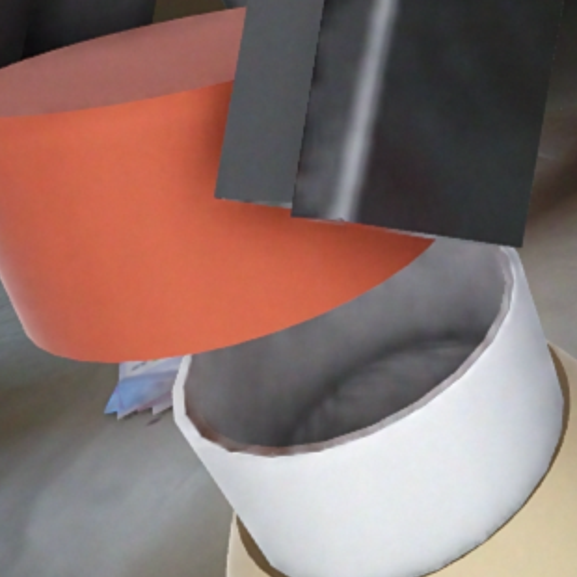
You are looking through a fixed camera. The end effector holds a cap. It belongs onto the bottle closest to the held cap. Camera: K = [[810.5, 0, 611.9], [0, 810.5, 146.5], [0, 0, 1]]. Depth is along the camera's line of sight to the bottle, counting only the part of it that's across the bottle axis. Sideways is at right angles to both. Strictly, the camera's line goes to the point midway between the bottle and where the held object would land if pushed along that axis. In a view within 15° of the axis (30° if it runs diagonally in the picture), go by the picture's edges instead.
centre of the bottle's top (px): (353, 317)
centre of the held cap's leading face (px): (256, 237)
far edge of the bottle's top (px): (312, 243)
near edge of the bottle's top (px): (410, 421)
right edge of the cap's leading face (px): (444, 176)
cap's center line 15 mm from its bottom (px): (210, 96)
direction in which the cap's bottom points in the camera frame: [0.13, 0.92, 0.37]
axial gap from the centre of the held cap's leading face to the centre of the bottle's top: 9.9 mm
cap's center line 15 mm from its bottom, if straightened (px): (188, 106)
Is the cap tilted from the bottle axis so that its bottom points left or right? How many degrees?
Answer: left, 8 deg
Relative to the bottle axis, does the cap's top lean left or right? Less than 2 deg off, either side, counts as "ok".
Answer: right
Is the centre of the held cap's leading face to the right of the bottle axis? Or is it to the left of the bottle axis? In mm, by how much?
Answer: left, 4.8 mm
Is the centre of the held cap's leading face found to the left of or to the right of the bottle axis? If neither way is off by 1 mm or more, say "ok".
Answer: left
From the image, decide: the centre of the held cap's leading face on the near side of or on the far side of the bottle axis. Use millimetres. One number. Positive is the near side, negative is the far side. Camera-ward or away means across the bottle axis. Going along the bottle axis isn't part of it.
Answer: -6.0
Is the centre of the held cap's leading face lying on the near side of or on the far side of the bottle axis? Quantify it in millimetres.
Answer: far side, 6.0 mm
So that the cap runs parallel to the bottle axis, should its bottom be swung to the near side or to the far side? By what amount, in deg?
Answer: far side, 4 deg
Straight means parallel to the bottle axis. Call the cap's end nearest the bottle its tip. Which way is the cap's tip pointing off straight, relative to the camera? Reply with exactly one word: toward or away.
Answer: toward
